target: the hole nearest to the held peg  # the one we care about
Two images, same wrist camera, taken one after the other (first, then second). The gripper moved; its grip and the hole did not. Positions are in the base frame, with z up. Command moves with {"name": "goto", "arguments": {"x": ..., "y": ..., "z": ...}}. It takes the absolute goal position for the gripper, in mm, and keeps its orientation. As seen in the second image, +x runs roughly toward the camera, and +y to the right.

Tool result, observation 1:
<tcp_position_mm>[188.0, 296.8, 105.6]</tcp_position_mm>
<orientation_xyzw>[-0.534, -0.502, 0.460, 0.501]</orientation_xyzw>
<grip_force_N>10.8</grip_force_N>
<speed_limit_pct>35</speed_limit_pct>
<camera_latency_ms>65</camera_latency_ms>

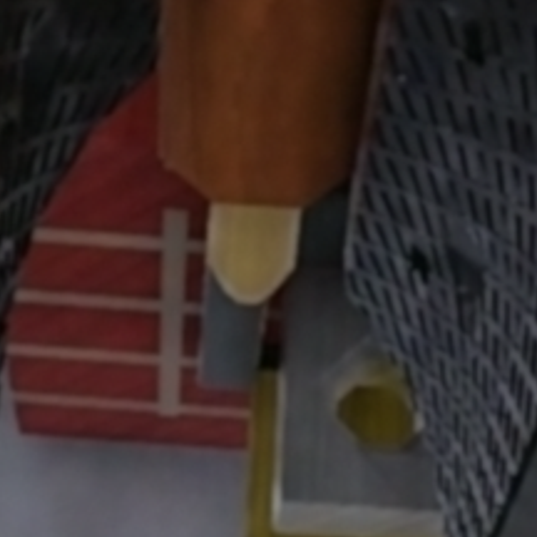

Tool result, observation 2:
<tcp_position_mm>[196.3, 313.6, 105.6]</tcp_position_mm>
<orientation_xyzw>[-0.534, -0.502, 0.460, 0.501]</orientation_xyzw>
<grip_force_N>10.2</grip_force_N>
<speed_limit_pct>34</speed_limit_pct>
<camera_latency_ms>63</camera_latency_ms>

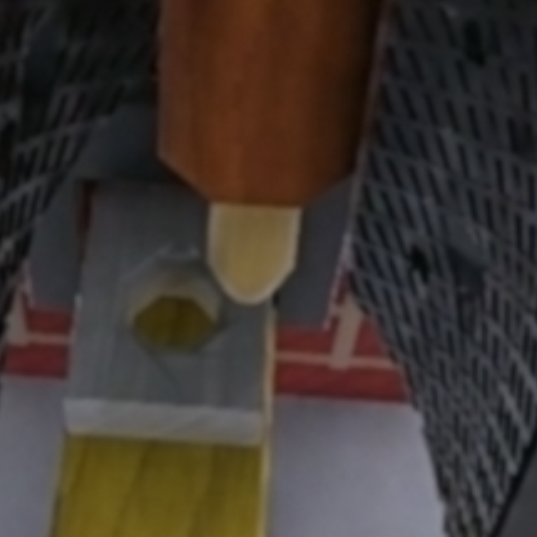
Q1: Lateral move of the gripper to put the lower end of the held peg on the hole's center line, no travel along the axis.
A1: {"name": "goto", "arguments": {"x": 190.3, "y": 308.4, "z": 105.6}}
